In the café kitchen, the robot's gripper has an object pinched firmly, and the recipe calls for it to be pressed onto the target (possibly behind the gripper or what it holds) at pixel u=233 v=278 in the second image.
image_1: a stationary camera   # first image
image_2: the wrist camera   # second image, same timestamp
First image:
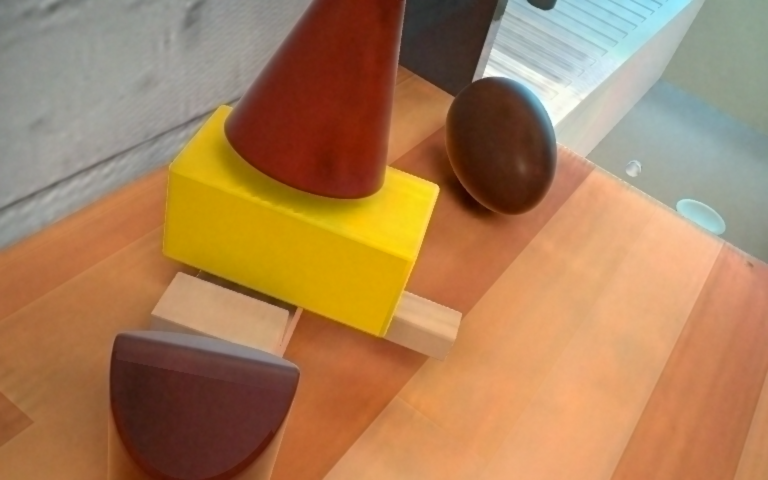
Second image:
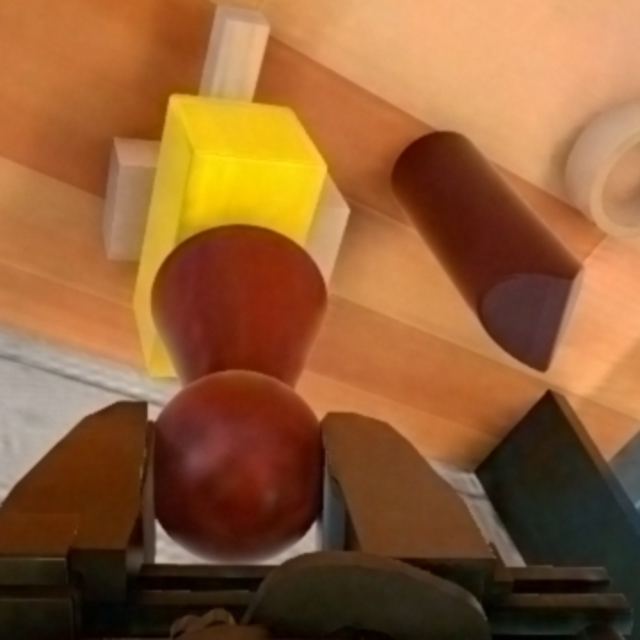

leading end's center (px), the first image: (305, 154)
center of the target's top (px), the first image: (312, 174)
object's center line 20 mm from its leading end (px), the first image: (335, 75)
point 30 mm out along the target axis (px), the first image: (339, 65)
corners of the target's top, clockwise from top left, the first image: (221, 101), (442, 183), (417, 259), (166, 164)
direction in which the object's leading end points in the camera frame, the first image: [-0.38, 0.80, 0.46]
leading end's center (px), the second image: (239, 303)
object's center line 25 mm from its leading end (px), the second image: (238, 365)
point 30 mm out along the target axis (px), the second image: (265, 364)
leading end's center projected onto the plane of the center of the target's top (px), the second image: (234, 288)
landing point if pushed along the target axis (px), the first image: (300, 172)
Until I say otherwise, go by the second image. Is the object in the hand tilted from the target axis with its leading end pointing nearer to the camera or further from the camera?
further
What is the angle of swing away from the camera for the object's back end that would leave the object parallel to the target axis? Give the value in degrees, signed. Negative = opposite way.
11
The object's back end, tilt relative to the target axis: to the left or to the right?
left
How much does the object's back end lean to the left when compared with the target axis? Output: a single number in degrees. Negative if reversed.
10
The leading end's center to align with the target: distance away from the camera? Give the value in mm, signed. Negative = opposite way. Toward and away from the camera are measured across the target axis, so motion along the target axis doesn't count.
-2.8
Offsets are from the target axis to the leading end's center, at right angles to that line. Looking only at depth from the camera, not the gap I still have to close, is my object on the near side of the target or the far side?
It's on the far side.
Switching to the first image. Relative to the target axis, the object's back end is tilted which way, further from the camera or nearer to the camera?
further
